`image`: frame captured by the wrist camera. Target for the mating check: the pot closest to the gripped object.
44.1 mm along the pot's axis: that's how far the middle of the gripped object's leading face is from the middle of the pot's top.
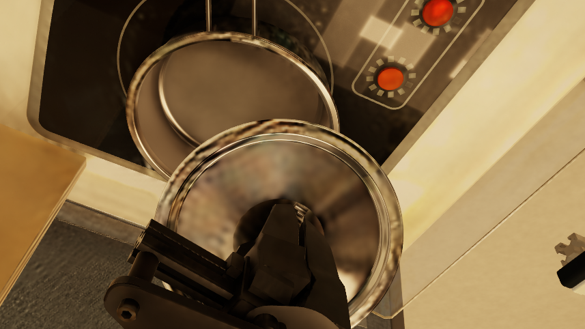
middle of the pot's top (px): (230, 131)
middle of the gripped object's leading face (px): (278, 239)
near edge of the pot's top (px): (244, 34)
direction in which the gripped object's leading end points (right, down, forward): [-0.02, -0.21, 0.98]
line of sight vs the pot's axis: 39°
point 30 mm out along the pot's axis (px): (218, 175)
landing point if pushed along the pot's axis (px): (286, 166)
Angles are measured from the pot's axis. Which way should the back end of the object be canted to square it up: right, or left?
It should be canted left.
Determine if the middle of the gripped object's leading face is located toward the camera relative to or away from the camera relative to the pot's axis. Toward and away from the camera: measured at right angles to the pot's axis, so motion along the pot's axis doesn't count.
away
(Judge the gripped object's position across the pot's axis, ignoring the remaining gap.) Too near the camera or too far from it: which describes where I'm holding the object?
Too far from it.
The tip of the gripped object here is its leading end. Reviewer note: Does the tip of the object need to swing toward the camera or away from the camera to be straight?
The tip needs to swing 26° toward the camera.
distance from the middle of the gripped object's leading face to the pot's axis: 32.4 mm
